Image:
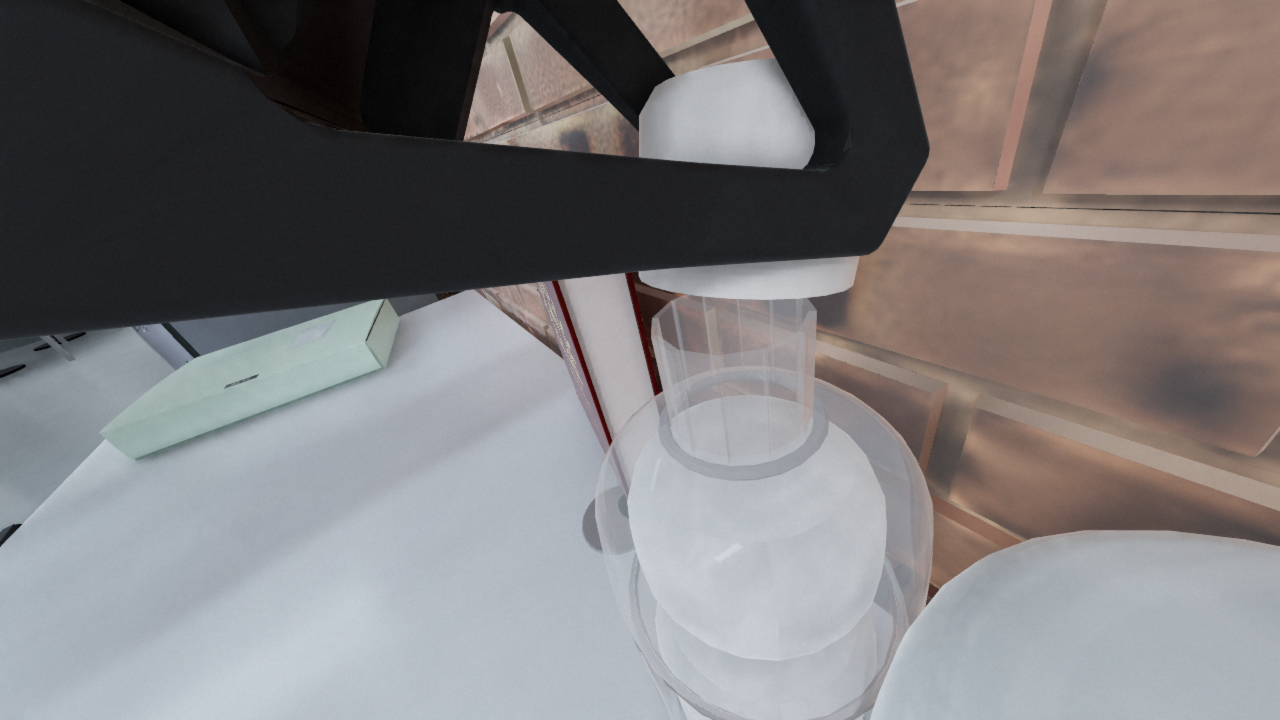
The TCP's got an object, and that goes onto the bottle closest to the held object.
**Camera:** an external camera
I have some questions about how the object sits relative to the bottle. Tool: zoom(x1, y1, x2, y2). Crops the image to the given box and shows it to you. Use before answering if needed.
zoom(500, 60, 910, 470)
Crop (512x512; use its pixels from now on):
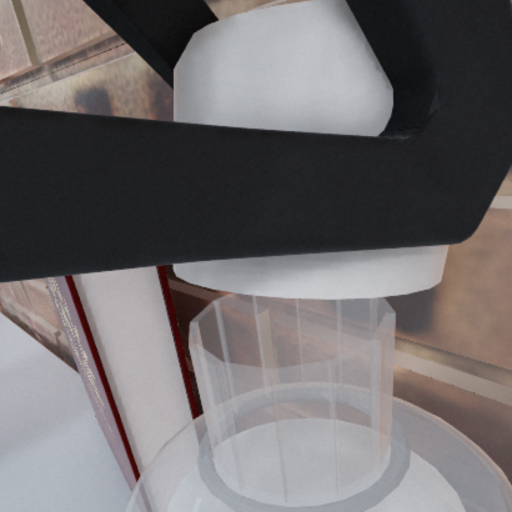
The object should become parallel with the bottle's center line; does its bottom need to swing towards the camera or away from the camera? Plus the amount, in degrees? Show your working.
If it were straight, the object would be seen about 68° from end-on
It's seen about 79° from end-on
Its rear end leans 79 - 68 = 11° away from the camera, so its bottom points towards the camera
Final answer: 11° away
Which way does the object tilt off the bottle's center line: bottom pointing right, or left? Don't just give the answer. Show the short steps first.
Bottom at (300, 269)
20 mm back along its center line: (313, 118)
If it were straight, that would be at (289, 122)
The difference has a component of 26.1 px right
At about 8.05 px/mm, that's 26.1 / 8.05 = 3.2 mm
Its rear end leans asin(3.2 / 20) = 9° that way, so its bottom points left
Final answer: Left
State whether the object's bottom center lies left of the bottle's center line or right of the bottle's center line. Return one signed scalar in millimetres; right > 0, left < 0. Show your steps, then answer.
Bottom at (300, 269), bottle at (284, 317)
Gap along the axis ≈ 8.1 mm
Pushed straight on, it lands at (303, 317)
Its miss has a component of 19.3 px right
Scale that way ≈ 6.45 px/mm
Offset = 19.3 / 6.45 = 3.0 mm
Final answer: +3.0
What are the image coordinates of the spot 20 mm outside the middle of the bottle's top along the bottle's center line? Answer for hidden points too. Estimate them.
(271, 190)
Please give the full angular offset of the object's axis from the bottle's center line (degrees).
14
